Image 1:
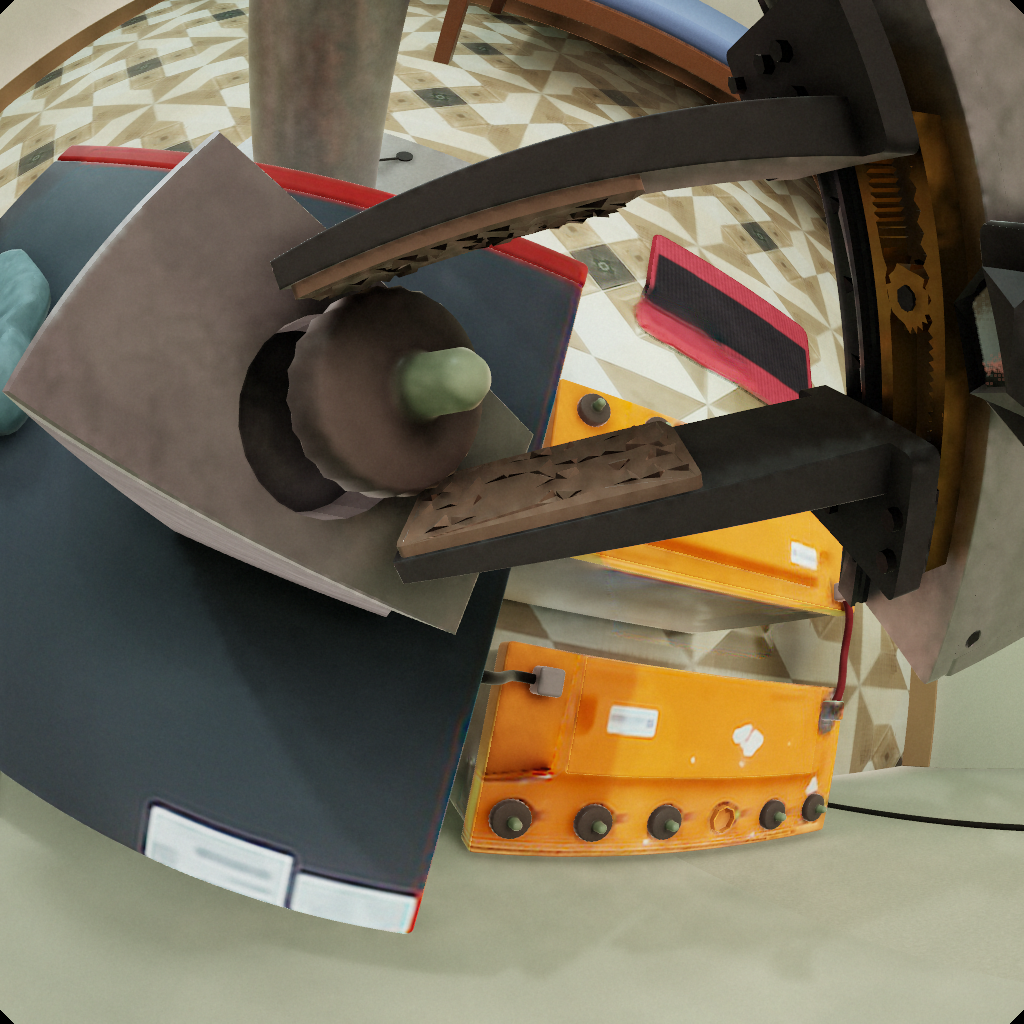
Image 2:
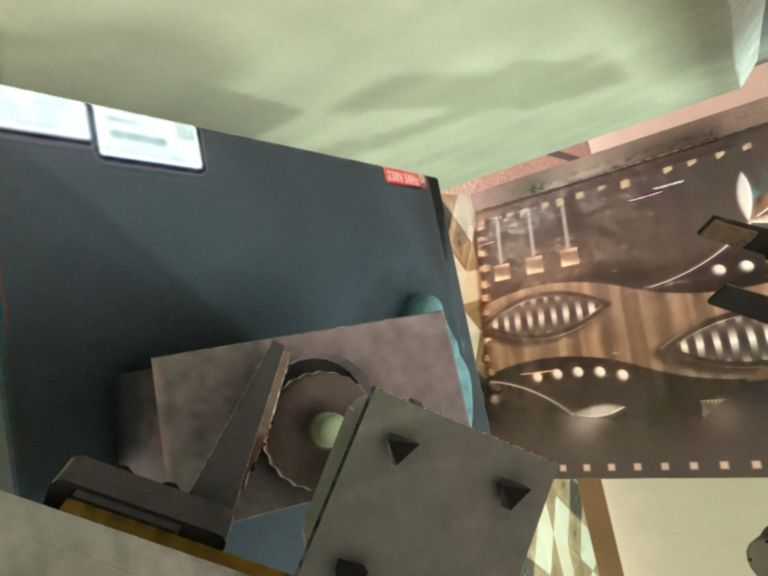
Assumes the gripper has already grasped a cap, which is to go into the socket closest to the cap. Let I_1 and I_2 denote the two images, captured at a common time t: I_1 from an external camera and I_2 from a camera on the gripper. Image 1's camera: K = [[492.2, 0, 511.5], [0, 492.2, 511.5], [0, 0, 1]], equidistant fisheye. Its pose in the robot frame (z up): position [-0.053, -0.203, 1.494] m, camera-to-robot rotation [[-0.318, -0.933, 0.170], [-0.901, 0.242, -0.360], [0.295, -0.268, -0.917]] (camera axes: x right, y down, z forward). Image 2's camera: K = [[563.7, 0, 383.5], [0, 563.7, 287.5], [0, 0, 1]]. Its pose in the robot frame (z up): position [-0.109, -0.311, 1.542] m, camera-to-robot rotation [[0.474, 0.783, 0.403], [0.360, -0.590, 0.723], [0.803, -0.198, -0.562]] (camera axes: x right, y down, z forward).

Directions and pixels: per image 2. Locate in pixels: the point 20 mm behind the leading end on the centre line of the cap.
(331, 429)

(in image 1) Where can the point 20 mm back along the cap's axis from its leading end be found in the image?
(454, 380)

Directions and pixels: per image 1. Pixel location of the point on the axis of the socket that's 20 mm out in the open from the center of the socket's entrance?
(405, 406)

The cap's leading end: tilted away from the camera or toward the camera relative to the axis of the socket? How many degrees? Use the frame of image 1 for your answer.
0°

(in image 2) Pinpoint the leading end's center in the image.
(318, 429)

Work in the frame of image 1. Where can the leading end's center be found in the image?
(377, 394)

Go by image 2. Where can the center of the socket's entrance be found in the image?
(322, 409)

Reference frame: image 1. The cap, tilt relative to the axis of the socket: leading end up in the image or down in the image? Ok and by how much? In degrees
Down, 1°

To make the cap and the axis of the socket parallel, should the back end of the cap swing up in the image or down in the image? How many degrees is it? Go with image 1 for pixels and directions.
Down, 1°

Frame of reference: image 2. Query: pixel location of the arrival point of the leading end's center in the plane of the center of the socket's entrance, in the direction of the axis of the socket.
(316, 429)

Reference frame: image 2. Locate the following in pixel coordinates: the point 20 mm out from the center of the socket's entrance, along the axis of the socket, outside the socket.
(333, 406)

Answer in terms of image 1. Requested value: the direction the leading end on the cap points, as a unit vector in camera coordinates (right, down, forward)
[-0.76, -0.07, 0.64]

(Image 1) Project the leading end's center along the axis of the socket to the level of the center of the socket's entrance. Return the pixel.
(363, 396)

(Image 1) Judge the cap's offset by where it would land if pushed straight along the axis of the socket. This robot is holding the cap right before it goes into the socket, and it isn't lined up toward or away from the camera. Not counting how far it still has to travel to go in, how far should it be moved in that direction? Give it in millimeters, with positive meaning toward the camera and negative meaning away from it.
+6.1 mm

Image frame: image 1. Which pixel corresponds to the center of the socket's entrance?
(336, 415)
